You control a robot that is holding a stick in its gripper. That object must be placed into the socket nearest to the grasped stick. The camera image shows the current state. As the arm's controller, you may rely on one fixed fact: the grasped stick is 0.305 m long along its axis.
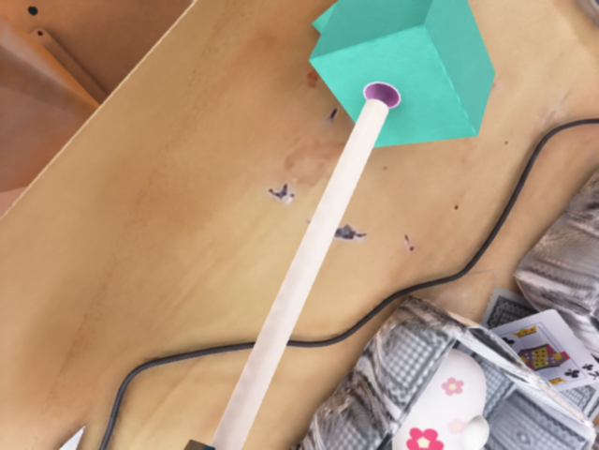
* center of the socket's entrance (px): (381, 95)
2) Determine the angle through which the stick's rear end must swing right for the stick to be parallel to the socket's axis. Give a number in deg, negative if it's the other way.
1
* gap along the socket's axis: 6.9 mm
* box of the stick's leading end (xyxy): [365, 98, 389, 114]
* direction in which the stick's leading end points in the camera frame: [0.39, -0.88, 0.27]
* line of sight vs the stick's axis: 57°
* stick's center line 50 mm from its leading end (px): (335, 207)
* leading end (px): (377, 106)
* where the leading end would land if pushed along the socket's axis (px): (381, 94)
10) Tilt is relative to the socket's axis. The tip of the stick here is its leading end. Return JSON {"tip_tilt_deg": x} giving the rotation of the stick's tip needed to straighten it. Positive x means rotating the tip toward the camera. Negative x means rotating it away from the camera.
{"tip_tilt_deg": -6}
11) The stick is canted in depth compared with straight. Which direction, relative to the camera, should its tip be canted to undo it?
Away from the camera
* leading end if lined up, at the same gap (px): (377, 107)
